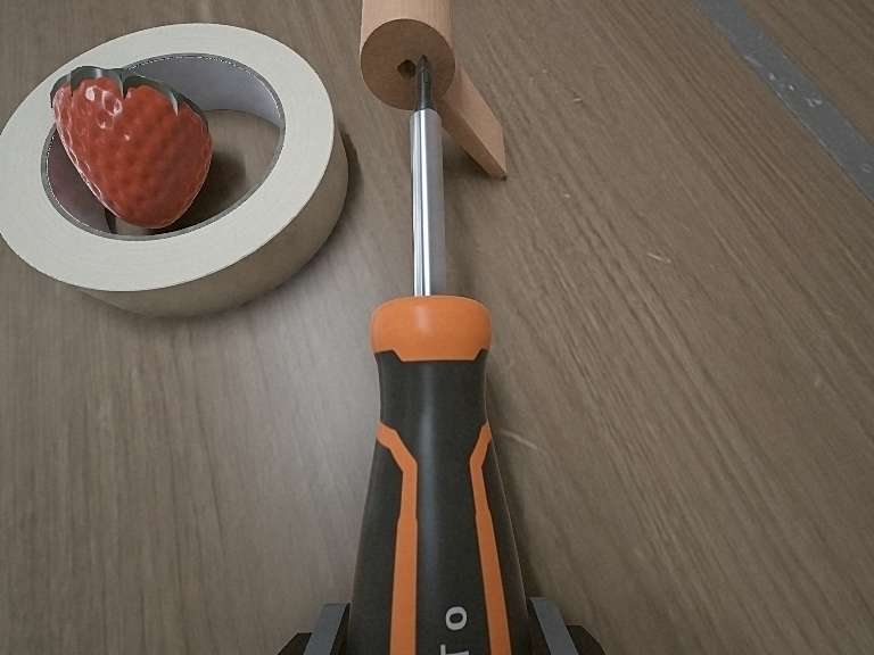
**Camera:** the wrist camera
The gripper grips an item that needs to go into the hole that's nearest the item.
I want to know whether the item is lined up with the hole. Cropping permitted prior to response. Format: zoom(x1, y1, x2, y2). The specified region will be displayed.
zoom(320, 0, 480, 160)
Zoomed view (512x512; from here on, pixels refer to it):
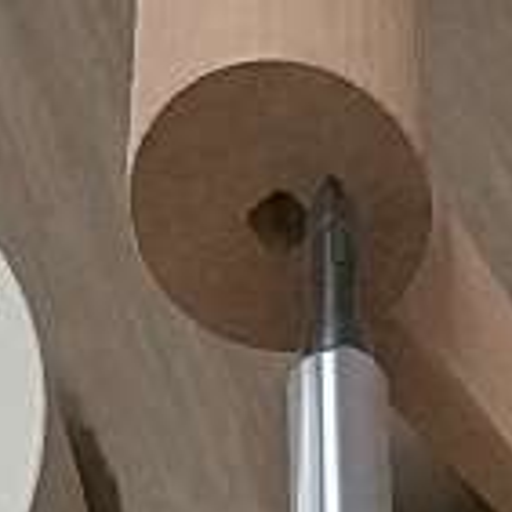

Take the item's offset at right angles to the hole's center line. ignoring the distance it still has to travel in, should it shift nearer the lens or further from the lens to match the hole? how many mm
further from the lens, 5 mm

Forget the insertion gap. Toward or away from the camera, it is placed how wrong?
Too much toward the camera

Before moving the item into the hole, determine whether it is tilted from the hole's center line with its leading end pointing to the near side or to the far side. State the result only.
Near side

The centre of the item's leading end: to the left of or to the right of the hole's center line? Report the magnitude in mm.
5 mm right

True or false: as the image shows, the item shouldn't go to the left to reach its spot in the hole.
False

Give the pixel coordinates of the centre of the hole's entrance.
(280, 223)

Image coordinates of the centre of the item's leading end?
(332, 181)

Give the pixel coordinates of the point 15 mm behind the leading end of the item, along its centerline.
(336, 335)

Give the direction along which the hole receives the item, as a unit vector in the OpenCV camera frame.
[-0.02, -0.95, 0.32]

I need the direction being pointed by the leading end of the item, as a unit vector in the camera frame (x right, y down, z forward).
[-0.03, -0.99, 0.15]

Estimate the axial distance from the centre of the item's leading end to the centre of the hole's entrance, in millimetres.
1

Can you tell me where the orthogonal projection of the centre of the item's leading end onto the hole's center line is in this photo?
(280, 232)

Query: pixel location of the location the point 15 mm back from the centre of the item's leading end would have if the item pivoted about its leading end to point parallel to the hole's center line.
(334, 310)

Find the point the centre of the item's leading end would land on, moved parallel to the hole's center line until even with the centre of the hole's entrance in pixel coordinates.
(332, 171)
